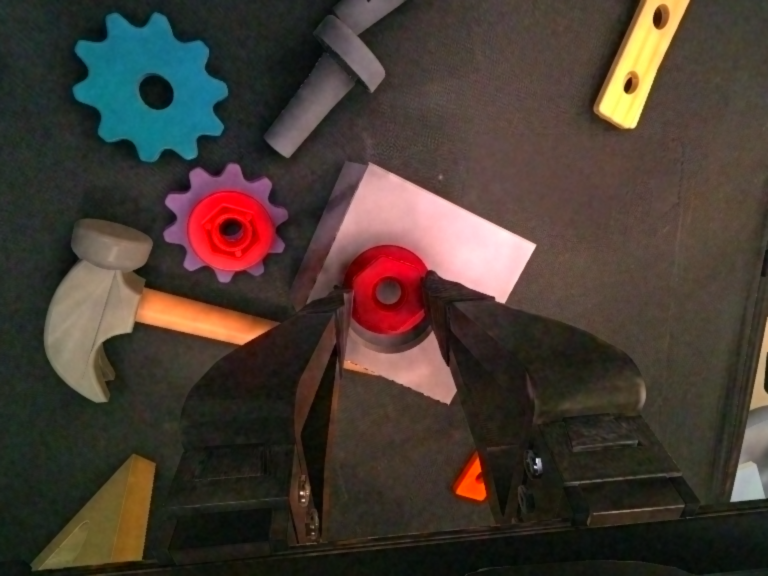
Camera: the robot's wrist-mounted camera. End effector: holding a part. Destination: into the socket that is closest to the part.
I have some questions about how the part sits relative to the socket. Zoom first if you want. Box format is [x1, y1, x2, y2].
[270, 150, 530, 410]
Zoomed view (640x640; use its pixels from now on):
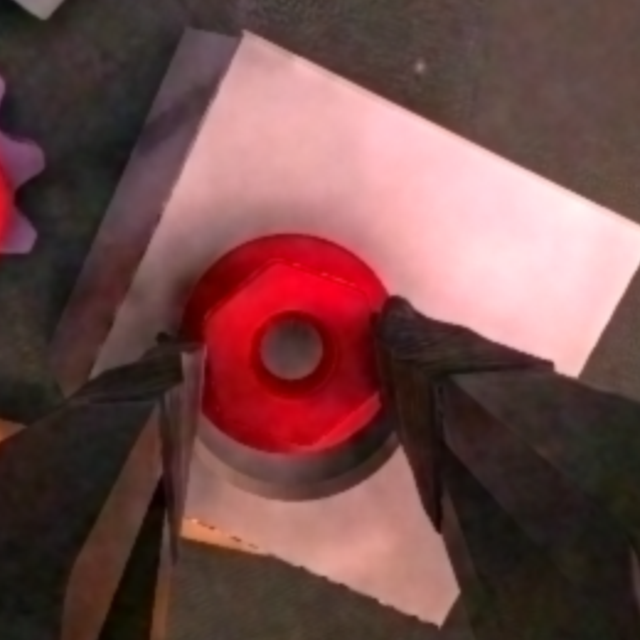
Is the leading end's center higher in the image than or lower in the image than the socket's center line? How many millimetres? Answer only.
7 mm higher
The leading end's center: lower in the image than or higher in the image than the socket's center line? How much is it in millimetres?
7 mm higher
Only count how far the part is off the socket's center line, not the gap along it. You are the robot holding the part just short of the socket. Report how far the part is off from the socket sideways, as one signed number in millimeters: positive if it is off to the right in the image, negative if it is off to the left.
-1 mm
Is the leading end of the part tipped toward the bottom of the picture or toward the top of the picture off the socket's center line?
Down
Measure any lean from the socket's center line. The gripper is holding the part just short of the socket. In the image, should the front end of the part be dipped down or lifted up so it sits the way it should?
up
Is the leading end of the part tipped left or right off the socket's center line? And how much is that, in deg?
0 degrees
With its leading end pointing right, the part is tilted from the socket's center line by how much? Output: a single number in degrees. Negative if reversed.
0
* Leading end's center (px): (289, 344)
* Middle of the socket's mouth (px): (296, 385)
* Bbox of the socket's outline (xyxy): [173, 264, 418, 500]
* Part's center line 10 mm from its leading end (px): (292, 352)
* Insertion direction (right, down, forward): [-0.03, -0.21, 0.98]
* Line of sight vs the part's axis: 7 degrees
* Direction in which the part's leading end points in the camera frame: [-0.03, -0.11, 0.99]
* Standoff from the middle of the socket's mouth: 2 mm
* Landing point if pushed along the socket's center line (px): (289, 342)
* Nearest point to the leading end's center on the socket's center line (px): (296, 388)
